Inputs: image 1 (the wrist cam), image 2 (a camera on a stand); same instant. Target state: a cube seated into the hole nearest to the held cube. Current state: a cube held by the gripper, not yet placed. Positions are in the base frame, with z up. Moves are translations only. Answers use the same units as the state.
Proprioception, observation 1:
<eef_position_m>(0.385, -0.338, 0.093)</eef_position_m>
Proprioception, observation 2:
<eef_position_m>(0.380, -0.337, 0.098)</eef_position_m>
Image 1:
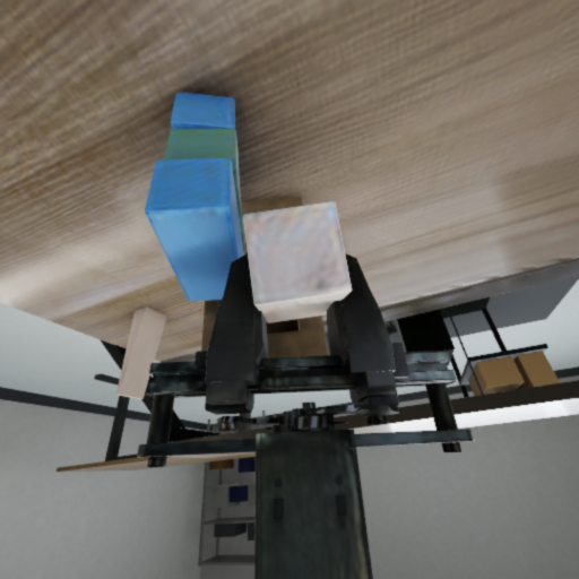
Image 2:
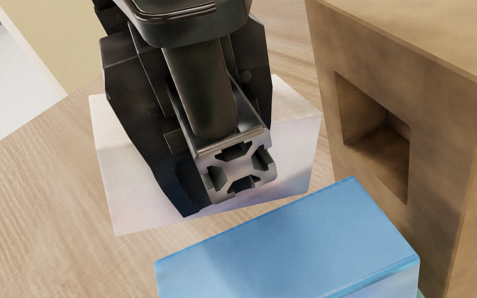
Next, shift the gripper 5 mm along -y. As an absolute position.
(0.380, -0.342, 0.098)
